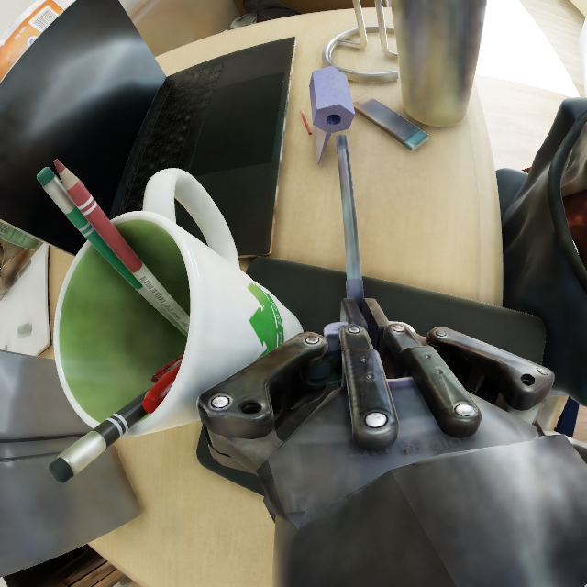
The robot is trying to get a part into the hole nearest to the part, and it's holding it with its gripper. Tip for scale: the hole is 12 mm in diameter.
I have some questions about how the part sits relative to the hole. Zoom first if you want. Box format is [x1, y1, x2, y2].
[290, 80, 390, 180]
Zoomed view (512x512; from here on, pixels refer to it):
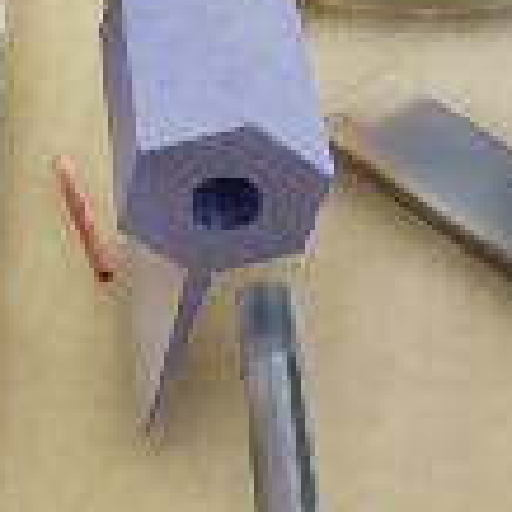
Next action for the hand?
Move the part 3.7 mm left and 2.9 mm to the far side. Then push it straight in.
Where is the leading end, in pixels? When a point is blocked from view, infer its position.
(263, 294)
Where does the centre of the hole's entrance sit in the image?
(225, 203)
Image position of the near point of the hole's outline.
(220, 176)
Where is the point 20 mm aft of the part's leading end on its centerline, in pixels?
(276, 398)
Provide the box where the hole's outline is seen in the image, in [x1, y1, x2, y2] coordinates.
[186, 176, 263, 230]
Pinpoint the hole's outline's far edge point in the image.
(229, 230)
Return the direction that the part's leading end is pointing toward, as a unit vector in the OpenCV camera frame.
[-0.01, -0.98, 0.22]
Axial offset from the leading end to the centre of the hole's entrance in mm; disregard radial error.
23.5 mm
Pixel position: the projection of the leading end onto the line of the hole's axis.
(240, 310)
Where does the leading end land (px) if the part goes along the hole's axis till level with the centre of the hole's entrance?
(246, 188)
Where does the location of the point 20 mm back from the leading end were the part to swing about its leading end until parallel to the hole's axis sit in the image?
(279, 397)
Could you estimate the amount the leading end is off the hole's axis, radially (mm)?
4.7
